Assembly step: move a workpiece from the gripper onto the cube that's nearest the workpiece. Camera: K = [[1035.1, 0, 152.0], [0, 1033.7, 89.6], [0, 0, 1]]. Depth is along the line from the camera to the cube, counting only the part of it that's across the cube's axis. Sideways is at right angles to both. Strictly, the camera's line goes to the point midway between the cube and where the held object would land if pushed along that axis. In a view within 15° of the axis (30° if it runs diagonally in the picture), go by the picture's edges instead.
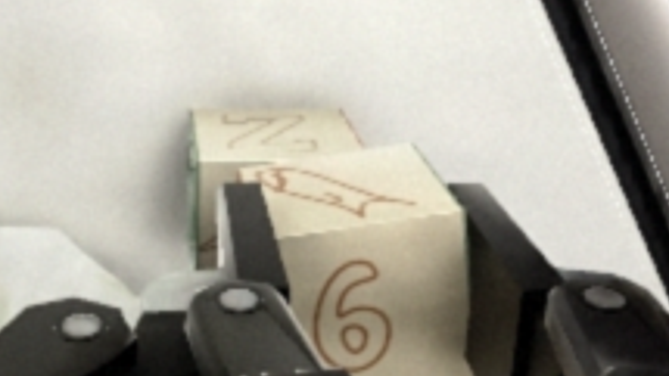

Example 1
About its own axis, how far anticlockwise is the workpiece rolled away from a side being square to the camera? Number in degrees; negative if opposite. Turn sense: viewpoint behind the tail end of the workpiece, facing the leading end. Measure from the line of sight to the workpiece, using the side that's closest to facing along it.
-15
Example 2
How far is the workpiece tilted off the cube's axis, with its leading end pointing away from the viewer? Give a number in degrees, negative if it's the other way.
0
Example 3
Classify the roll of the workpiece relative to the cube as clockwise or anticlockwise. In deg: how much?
9° anticlockwise
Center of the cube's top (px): x=281, y=238
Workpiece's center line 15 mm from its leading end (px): x=350, y=272
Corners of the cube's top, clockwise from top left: x=195, y=159, x=373, y=158, x=363, y=313, x=193, y=314
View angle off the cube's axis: 26°
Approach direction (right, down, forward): [-0.01, -0.29, 0.96]
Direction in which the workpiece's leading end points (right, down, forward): [-0.01, -0.28, 0.96]
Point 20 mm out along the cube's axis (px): x=298, y=291
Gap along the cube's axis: 0.002 m
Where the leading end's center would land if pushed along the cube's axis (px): x=331, y=229
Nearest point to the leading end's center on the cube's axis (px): x=282, y=242
